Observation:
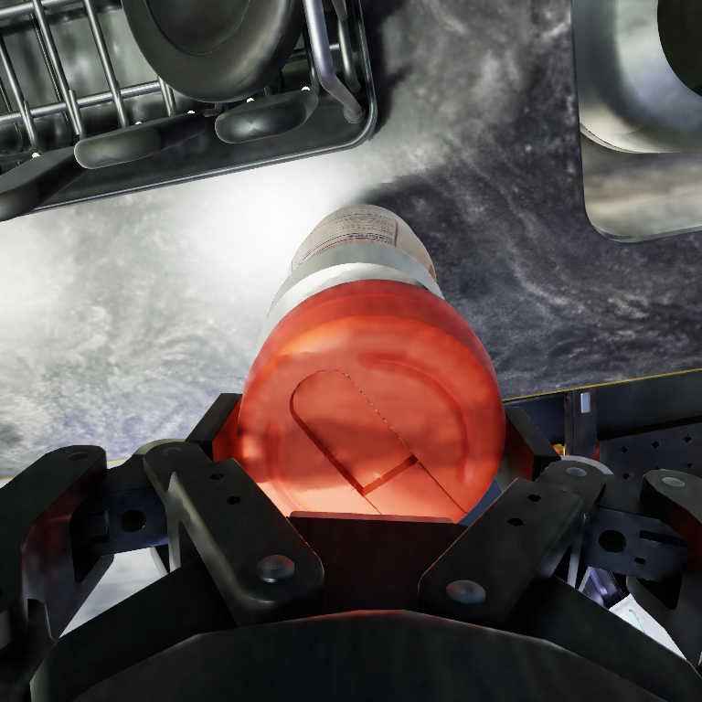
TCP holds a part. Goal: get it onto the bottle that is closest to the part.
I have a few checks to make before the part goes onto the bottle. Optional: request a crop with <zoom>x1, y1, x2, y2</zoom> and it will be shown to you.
<zoom>210, 180, 590, 560</zoom>
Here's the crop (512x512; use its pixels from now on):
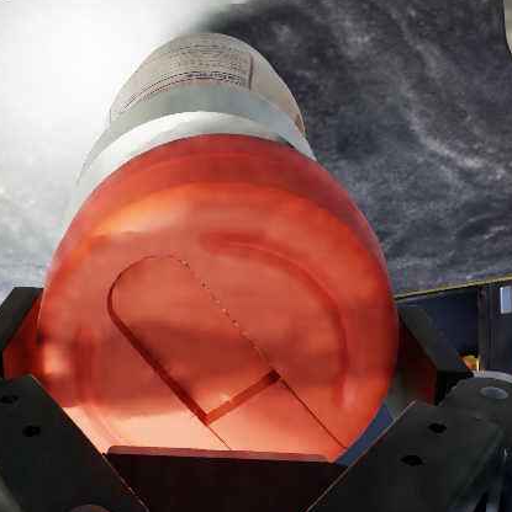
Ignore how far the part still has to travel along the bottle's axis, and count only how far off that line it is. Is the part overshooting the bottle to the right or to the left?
right
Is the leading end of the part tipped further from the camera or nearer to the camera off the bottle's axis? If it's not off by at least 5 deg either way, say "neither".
neither
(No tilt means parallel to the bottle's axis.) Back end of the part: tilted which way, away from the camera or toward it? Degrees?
Away from the camera, 3°
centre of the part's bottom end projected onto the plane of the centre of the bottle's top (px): (214, 273)
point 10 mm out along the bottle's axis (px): (196, 266)
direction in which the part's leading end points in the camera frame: [0.03, -0.39, 0.92]
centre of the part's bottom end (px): (213, 288)
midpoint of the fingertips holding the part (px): (214, 321)
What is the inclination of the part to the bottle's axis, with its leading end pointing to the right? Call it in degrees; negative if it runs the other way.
-1
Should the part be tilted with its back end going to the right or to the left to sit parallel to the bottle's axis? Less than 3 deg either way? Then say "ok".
ok
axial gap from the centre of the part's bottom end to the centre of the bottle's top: 9 mm
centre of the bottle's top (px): (198, 250)
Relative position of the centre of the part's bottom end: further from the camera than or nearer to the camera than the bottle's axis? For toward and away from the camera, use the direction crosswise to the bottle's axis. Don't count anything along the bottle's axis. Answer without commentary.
further
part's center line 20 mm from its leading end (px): (214, 333)
